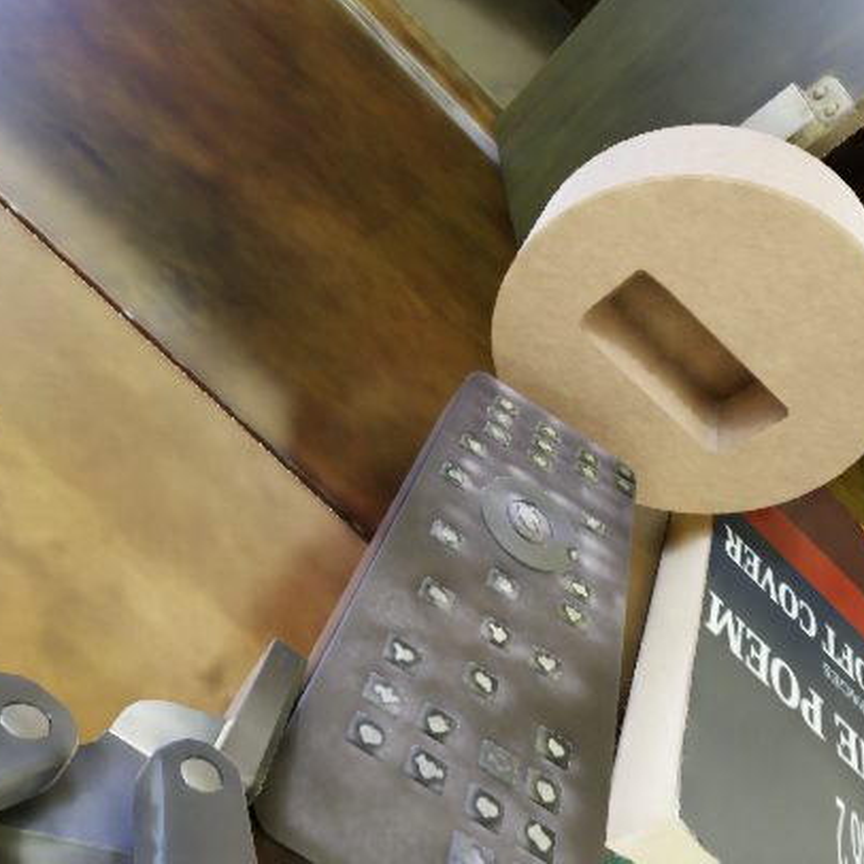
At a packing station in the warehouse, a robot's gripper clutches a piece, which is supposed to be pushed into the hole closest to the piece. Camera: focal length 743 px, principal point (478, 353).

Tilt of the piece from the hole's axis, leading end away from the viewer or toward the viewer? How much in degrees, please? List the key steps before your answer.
Leading end at (537, 441)
50 mm back along its center line: (503, 553)
If it were straight, that would be at (490, 567)
The difference has a component of 15.8 px toward the viewer
At about 2.68 px/mm, that's 15.8 / 2.68 = 5.9 mm
Its tail end leans asin(5.9 / 50) = 7° that way, so its leading end points away from the viewer
Answer: Away, 7°
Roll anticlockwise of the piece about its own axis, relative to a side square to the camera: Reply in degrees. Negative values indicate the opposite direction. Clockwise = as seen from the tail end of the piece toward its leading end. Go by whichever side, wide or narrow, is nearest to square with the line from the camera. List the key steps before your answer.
Across its leading end, its midline runs from (463, 393) to (611, 489)
Square to the camera, that would run from (453, 415) to (624, 469)
So it's rolled about 19° clockwise
Answer: -19
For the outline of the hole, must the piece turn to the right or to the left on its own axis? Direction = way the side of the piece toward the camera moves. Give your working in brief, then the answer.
Across its leading end, its midline runs from (463, 393) to (611, 489)
Matched to the hole, that would run from (473, 381) to (600, 499)
So it's rolled about 11° to the left
Answer: Right
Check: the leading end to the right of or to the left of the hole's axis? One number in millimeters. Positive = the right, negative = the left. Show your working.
Leading end at (537, 441), hole at (681, 367)
Gap along the axis ≈ 18.1 mm
Pushed straight in, it lands at (550, 406)
Its miss has a component of 115.0 px to the left
Scale that way ≈ 3.32 px/mm
Offset = 115.0 / 3.32 = 34.6 mm
Answer: -34.6
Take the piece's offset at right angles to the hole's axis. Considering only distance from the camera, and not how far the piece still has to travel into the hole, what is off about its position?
It is too far from the camera
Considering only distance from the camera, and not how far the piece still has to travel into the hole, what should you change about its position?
Move it closer to the camera
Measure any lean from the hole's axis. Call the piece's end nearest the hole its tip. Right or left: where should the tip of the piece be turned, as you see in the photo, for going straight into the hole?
right
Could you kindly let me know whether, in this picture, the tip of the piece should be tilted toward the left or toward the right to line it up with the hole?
The tip should be tilted toward the right.
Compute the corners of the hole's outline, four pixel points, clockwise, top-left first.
(571, 322), (643, 265), (793, 413), (714, 457)
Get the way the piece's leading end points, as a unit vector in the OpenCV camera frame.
[0.23, -0.44, 0.87]
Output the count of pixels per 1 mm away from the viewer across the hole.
2.9
